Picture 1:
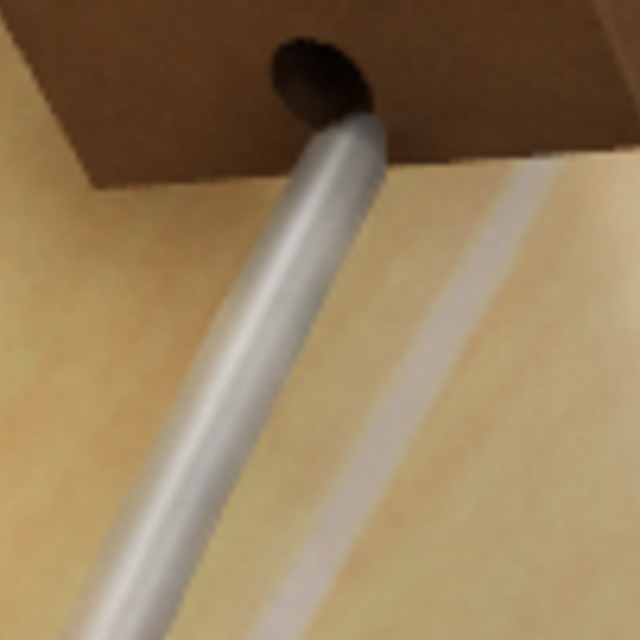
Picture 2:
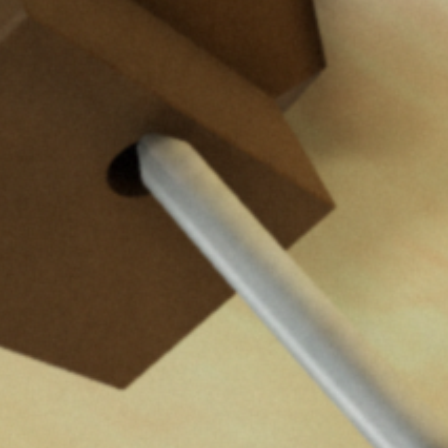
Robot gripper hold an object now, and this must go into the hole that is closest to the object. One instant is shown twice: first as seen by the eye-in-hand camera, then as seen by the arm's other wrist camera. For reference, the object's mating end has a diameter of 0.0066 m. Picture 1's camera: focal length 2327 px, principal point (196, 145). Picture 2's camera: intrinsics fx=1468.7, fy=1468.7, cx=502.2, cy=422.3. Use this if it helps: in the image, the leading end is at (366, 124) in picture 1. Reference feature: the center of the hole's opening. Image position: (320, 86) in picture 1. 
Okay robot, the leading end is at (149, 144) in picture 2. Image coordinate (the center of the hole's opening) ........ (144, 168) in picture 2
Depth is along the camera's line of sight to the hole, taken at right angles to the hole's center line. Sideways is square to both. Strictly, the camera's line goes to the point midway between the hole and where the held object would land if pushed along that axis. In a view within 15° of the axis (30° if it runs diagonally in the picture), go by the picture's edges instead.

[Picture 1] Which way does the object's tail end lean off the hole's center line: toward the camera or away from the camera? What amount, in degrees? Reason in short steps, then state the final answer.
Leading end at (366, 124)
30 mm back along its center line: (199, 437)
If it were straight, that would be at (176, 386)
The difference has a component of 32.3 px away from the camera
At about 8.6 px/mm, that's 32.3 / 8.6 = 3.8 mm
Its tail end leans asin(3.8 / 30) = 7° that way, so its leading end points toward the camera
Answer: 7 deg away
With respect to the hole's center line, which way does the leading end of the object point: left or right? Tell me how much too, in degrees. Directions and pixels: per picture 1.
7 deg left
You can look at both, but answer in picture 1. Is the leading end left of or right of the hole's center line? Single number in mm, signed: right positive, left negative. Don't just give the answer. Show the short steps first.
Leading end at (366, 124), hole at (320, 86)
Gap along the axis ≈ 0.9 mm
Pushed straight in, it lands at (371, 118)
Its miss has a component of 59.3 px right
Scale that way ≈ 13.18 px/mm
Offset = 59.3 / 13.18 = 4.5 mm
Answer: +4.5
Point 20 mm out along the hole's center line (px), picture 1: (196, 249)
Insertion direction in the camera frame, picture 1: [0.47, -0.59, 0.65]
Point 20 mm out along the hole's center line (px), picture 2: (212, 301)
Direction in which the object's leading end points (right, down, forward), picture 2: [-0.60, -0.67, 0.44]
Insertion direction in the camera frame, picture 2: [-0.46, -0.77, 0.44]
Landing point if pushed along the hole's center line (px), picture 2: (146, 138)
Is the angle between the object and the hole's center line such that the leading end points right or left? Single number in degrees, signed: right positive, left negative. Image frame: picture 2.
-9
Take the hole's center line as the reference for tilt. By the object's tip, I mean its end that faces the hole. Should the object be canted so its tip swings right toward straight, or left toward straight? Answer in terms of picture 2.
Right
